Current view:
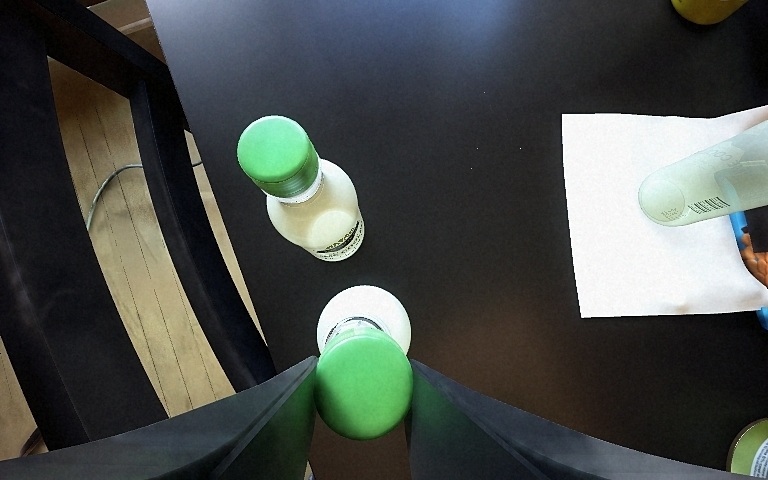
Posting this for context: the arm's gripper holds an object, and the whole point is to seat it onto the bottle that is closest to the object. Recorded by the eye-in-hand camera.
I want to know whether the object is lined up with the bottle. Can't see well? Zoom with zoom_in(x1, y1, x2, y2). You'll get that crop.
zoom_in(280, 300, 430, 450)
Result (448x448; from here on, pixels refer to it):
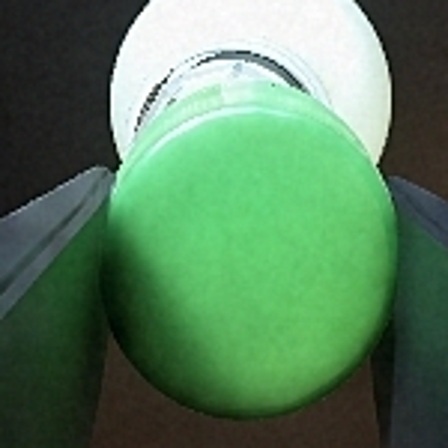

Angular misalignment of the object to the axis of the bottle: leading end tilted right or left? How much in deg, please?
Left, 5°

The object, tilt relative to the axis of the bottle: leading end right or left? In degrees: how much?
Left, 5°

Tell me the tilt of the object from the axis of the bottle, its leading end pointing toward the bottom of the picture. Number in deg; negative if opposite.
0

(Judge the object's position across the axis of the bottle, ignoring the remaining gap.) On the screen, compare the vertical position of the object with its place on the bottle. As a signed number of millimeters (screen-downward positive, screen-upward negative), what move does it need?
-2.8 mm

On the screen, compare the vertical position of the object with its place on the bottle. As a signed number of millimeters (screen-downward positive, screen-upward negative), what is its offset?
+2.8 mm

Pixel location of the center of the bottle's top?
(219, 166)

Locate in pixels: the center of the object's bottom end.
(246, 215)

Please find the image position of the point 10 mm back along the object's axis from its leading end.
(249, 240)

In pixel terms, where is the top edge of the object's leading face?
(247, 79)

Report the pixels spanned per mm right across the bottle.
9.4

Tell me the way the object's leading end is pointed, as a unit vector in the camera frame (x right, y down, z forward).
[-0.09, 0.15, 0.99]

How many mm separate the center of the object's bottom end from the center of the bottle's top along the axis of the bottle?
Unclear from nearly end-on: probably 7 to 20 mm. A look from the side would help.

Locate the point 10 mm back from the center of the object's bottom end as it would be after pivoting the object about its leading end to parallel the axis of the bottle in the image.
(239, 240)

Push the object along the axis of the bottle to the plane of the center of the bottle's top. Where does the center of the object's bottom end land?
(251, 193)

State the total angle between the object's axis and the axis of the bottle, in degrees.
5°
